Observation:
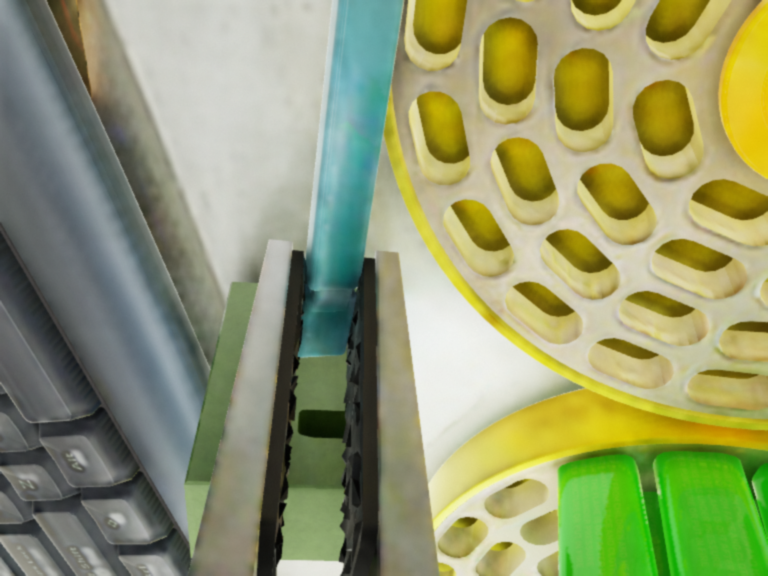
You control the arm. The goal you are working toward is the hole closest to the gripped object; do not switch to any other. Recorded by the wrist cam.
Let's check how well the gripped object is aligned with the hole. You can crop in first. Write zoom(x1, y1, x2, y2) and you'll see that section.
zoom(170, 140, 570, 540)
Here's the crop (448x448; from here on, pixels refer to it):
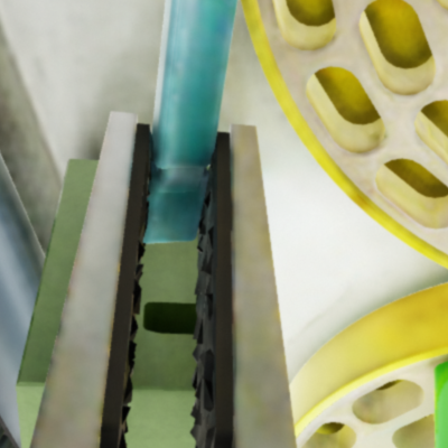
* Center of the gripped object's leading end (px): (165, 235)
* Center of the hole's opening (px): (177, 318)
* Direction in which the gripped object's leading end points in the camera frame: [-0.16, 0.82, 0.55]
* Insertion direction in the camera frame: [-0.09, 0.82, 0.57]
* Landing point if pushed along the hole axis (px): (161, 317)

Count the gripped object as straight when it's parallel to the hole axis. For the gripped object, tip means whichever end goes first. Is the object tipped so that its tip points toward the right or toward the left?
Its tip points toward the left.

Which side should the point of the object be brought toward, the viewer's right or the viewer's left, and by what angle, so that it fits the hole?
The viewer's right, 4°

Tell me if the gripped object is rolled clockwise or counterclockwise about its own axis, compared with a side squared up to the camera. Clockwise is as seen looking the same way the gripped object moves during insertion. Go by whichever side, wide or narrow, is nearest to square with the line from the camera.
Counterclockwise

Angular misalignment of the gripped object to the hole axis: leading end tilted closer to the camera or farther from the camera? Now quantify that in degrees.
Closer, 1°

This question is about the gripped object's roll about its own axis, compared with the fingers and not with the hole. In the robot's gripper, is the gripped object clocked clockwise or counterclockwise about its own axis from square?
Counterclockwise

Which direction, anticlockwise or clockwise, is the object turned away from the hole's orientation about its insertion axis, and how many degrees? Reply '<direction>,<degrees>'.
anticlockwise,12
